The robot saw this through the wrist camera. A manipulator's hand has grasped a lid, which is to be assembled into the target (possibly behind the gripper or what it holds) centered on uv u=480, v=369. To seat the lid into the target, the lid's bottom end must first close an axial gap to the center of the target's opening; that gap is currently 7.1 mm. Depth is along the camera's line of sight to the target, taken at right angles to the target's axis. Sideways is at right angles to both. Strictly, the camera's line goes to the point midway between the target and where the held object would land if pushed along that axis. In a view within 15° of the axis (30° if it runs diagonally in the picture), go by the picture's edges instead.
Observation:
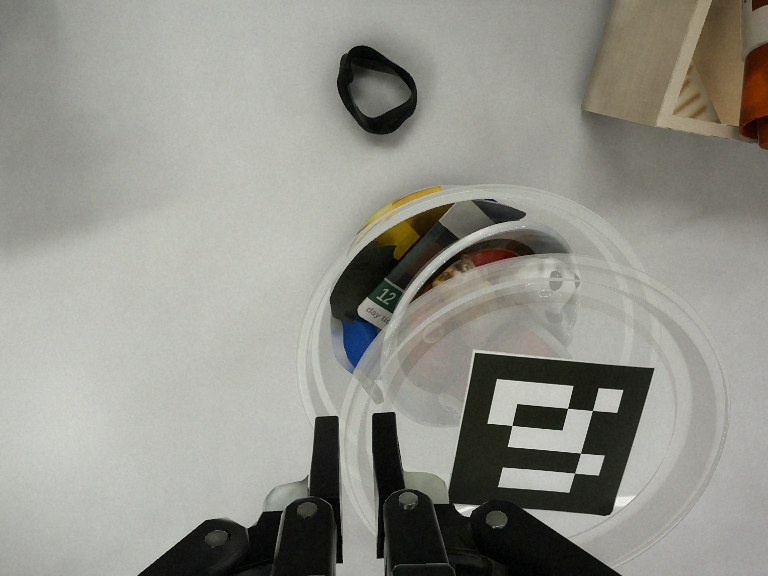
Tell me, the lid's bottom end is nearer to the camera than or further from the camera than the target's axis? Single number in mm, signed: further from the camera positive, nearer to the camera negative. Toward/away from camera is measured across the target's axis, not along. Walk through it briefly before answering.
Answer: Leading end at [528, 430], target at [480, 369]
Gap along the axis ≈ 7.1 mm
Pushed straight in, it lands at [522, 417]
Its miss has a component of 59.6 px further from the camera
Scale that way ≈ 2.61 px/mm
Offset = 59.6 / 2.61 = 22.8 mm
=> 22.8

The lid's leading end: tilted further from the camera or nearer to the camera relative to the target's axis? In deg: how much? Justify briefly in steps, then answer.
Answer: If it were straight, the lid would be seen about 39° from end-on
It's seen about 38° from end-on
Its back end leans 39 - 38 = 1° nearer to the camera, so its leading end points further from the camera
=> Further, 1°

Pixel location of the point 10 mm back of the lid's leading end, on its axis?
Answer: [537, 449]

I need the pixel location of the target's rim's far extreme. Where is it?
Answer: [536, 493]

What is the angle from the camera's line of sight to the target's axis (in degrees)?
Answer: 32°

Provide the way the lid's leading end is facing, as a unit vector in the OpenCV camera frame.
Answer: [-0.04, -0.35, 0.93]

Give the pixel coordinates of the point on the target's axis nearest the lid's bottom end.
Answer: [485, 381]

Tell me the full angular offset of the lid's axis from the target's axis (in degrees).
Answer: 1°
